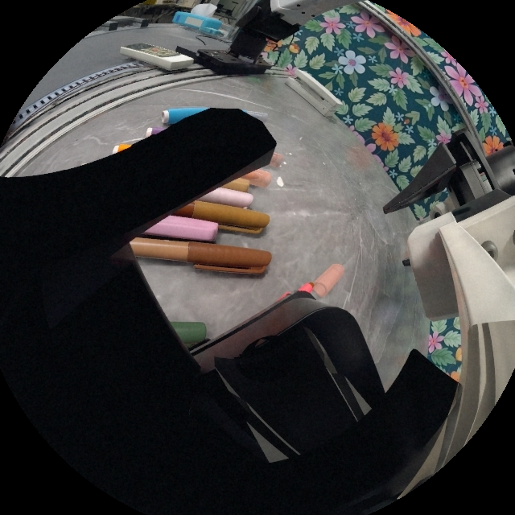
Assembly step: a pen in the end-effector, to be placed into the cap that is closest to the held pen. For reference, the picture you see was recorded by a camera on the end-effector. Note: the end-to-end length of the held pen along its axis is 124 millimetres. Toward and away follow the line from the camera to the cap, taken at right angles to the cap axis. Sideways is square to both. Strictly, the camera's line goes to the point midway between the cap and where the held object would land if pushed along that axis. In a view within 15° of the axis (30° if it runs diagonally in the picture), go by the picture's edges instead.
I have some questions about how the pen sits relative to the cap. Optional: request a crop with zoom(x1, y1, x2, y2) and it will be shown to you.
zoom(270, 220, 370, 320)
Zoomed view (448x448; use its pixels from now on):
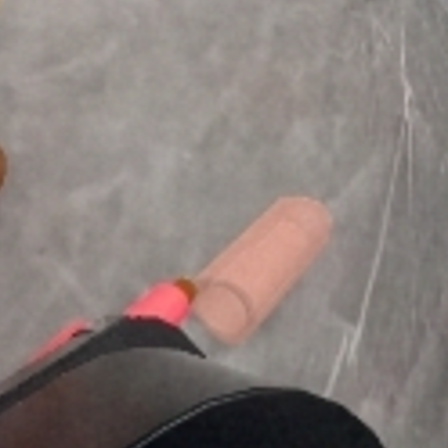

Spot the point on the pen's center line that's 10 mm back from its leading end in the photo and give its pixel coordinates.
(164, 311)

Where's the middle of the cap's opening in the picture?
(221, 309)

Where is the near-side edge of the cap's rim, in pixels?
(236, 296)

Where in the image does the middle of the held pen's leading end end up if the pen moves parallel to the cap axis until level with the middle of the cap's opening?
(220, 257)

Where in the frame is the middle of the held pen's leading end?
(193, 283)

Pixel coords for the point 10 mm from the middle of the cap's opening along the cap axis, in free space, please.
(193, 338)

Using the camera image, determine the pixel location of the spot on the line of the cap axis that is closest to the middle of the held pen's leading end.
(196, 335)

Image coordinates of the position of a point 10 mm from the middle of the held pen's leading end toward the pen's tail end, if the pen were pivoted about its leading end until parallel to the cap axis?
(162, 312)

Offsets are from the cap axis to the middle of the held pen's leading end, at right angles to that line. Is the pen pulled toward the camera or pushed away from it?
pulled

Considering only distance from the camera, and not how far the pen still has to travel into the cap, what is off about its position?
It is too close to the camera

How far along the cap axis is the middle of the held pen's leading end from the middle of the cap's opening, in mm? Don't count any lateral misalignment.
9.1 mm

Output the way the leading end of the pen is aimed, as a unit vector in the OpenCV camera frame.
[0.68, -0.39, 0.62]
